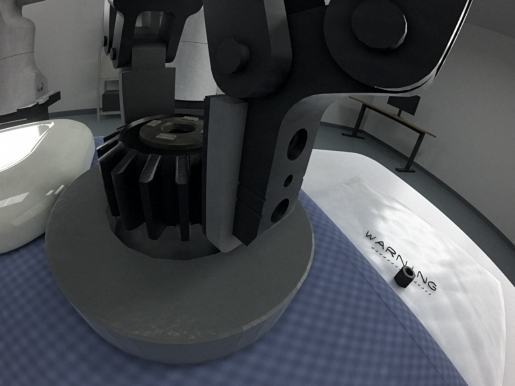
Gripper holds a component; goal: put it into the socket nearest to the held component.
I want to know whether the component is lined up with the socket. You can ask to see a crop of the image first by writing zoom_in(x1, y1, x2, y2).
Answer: zoom_in(30, 116, 300, 386)
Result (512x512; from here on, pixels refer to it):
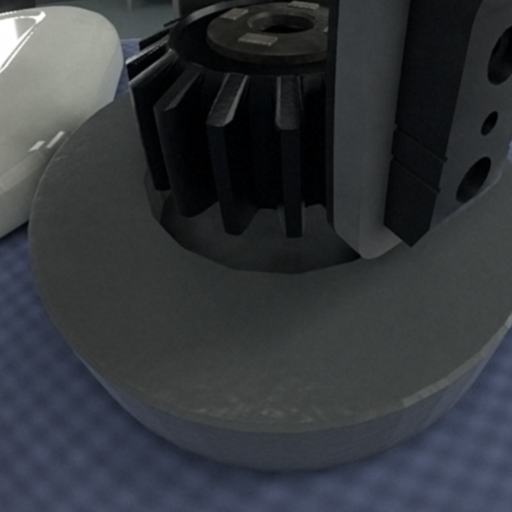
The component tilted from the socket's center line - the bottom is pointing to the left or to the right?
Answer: right
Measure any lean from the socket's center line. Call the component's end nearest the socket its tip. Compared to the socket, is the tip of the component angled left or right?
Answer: Right.
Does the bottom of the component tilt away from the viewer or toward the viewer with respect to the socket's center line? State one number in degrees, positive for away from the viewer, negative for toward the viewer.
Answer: 1
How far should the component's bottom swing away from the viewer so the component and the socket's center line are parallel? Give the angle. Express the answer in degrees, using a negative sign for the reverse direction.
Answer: -1
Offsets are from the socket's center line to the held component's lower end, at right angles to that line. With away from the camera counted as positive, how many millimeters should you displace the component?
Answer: -1 mm
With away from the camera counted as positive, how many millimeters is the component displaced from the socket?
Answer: 1 mm
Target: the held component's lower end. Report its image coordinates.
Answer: [282, 137]
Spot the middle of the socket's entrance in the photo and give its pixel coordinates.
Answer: [282, 162]
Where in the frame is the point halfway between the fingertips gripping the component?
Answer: [291, 110]
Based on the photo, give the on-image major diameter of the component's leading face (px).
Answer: 272 px
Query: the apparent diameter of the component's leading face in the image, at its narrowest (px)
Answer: 166 px
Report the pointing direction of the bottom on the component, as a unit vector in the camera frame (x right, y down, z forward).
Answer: [-0.17, 0.81, 0.55]
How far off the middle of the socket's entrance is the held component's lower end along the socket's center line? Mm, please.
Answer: 5 mm
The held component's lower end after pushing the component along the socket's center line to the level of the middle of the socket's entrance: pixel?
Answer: [282, 159]
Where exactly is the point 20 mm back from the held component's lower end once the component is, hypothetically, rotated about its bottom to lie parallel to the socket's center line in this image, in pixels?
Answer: [287, 35]
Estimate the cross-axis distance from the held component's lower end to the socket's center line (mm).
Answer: 1 mm
